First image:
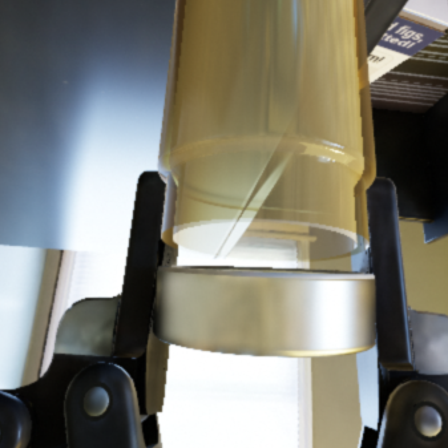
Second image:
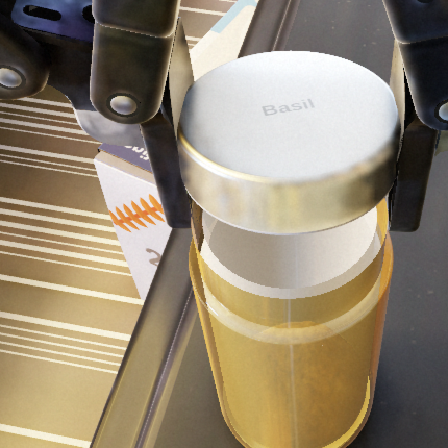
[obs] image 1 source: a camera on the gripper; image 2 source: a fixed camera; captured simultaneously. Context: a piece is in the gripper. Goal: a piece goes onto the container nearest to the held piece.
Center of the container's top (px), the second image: (291, 246)
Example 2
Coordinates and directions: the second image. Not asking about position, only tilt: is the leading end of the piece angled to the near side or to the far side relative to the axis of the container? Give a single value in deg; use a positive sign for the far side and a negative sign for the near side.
-10
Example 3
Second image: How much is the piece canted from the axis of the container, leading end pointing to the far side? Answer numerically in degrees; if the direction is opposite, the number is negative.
-10
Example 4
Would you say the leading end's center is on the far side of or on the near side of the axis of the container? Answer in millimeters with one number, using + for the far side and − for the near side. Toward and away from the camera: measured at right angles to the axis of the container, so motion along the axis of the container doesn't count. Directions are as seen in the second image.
11.4
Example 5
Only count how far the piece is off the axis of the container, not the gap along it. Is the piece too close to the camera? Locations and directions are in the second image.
No.
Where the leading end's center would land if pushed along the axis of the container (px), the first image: (265, 202)
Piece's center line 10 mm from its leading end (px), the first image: (263, 321)
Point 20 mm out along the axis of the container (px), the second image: (288, 186)
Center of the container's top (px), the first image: (264, 186)
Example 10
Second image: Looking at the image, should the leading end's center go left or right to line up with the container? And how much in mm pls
0.4 mm left
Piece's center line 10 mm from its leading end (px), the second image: (288, 121)
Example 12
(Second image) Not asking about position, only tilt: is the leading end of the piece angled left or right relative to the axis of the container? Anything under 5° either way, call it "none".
none
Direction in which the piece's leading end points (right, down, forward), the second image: [0.00, 0.75, 0.67]
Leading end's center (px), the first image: (264, 269)
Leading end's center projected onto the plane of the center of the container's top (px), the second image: (291, 202)
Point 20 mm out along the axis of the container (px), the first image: (262, 292)
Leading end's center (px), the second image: (289, 160)
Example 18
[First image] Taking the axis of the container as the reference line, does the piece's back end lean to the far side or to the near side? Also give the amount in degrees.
10° to the far side
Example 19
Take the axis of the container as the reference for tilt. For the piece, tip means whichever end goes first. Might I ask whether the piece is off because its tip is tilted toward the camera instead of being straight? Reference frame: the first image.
Yes
